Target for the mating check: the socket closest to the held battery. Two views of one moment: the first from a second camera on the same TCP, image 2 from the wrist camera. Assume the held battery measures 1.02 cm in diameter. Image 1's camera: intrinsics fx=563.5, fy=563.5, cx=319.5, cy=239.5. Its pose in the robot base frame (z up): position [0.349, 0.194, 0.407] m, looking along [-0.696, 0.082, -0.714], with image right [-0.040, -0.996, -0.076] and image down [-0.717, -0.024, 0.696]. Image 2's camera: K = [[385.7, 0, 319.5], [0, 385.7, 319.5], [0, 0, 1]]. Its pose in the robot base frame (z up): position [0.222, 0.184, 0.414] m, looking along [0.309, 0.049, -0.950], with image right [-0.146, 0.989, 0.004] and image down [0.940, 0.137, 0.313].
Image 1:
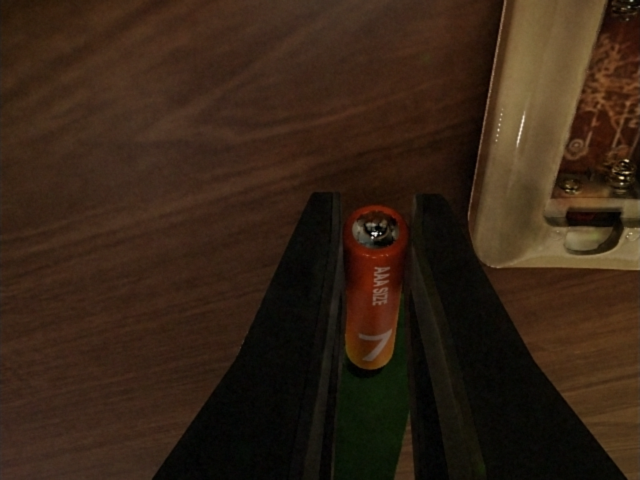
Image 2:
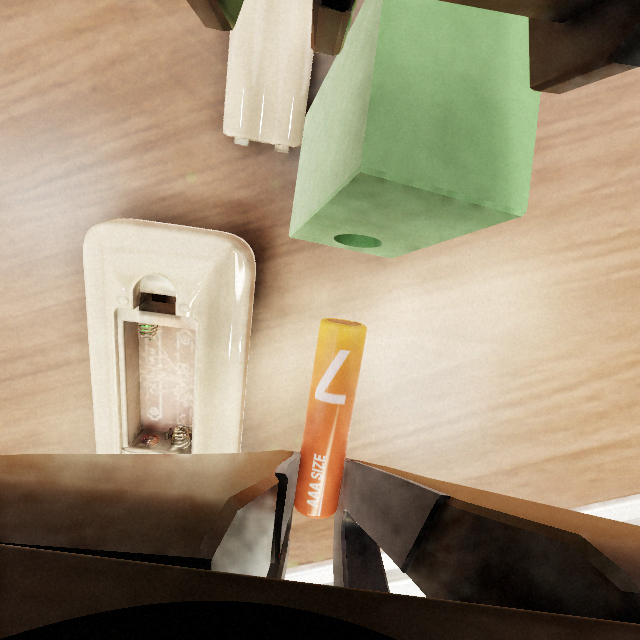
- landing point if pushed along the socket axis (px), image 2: (355, 237)
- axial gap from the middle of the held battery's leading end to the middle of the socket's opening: 18 mm
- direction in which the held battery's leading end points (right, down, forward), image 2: [0.15, -0.98, -0.14]
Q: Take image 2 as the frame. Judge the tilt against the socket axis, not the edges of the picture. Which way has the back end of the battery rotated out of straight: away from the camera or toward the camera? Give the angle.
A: Away from the camera, 10.1°
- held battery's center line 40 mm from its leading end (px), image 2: (316, 494)
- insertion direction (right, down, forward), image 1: [0.06, 0.43, 0.90]
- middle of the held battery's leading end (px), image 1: (369, 348)
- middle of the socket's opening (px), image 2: (357, 241)
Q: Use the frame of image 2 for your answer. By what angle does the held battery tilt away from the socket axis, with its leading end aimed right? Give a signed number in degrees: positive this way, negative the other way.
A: 1.4
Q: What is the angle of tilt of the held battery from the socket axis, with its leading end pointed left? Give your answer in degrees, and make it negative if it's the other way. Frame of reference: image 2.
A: -1.4
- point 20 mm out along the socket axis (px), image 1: (365, 333)
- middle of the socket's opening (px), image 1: (364, 355)
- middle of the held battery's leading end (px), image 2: (344, 322)
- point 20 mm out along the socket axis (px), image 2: (346, 330)
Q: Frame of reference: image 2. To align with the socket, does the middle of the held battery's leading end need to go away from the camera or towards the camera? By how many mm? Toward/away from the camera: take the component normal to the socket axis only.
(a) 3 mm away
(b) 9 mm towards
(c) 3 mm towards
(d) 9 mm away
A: a
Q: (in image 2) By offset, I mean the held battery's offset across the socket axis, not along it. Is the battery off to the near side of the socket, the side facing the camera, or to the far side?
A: near
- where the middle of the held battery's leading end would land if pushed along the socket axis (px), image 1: (368, 367)
